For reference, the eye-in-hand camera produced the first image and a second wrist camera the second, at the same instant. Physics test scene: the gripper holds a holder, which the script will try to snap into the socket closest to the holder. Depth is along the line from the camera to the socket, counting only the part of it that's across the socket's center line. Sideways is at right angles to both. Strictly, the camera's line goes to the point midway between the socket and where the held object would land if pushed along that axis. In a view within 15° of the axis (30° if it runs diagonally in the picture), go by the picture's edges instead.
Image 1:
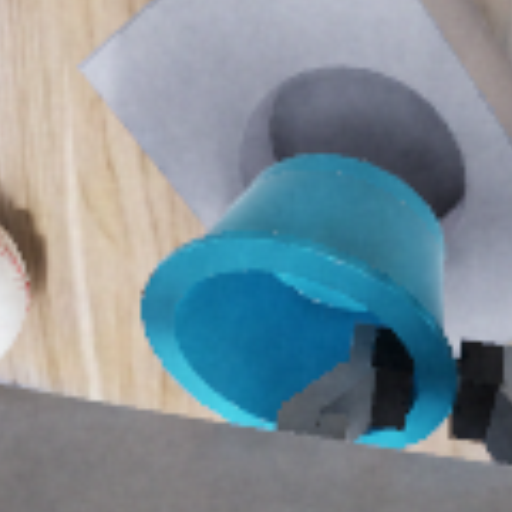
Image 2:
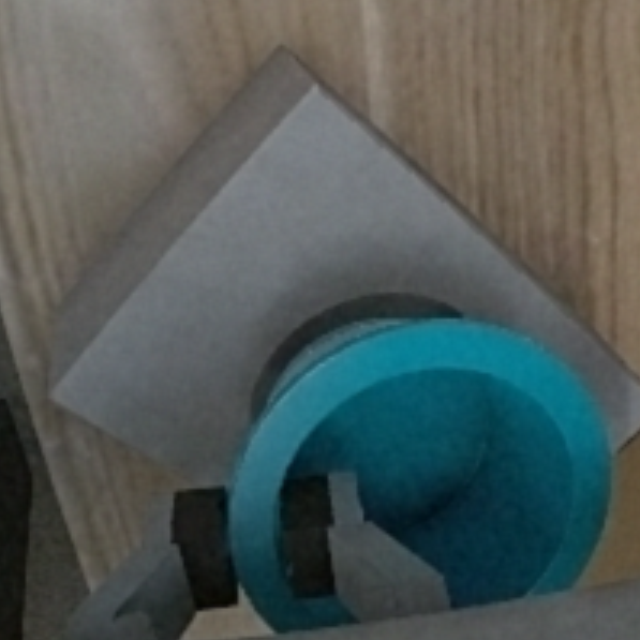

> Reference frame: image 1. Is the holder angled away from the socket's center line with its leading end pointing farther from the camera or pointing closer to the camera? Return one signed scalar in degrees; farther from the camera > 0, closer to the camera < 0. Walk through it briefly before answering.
If it were straight, the holder would be seen about 34° from end-on
It's seen about 46° from end-on
Its rear end leans 46 - 34 = 12° farther from the camera, so its leading end points closer to the camera
Answer: -12

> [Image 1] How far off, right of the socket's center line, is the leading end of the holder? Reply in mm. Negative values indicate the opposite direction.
6.4

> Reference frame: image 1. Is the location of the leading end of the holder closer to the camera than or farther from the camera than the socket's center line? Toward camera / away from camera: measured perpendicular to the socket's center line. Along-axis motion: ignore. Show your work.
Image 1: leading end at [341, 237], socket at [349, 177]
Image 2: leading end at [380, 432], socket at [377, 409]
Let g be the gap along the axis, d the offset away from image 1's camera, and s the offset to the right in image 1
s ≈ 6.4 mm
In image 1 it looks 14.2 mm out along the axis: 0.49 g + 0.87 d - 0.03 s = 14.2
In image 2 it looks 5.2 mm out along the axis: 0.6 g - 0.63 d - 0.49 s = 5.2
Solving: g = 19.6 mm, d = 5.5 mm
Answer: farther
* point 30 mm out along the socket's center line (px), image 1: [317, 229]
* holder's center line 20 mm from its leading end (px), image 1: [320, 292]
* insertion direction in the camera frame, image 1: [0.24, -0.61, 0.75]
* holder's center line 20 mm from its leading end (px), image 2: [401, 468]
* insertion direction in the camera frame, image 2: [-0.24, -0.47, 0.85]
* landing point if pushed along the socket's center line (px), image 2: [359, 387]
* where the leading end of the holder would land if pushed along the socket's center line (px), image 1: [360, 204]

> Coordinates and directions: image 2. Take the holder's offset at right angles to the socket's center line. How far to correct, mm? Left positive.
-1.8 mm
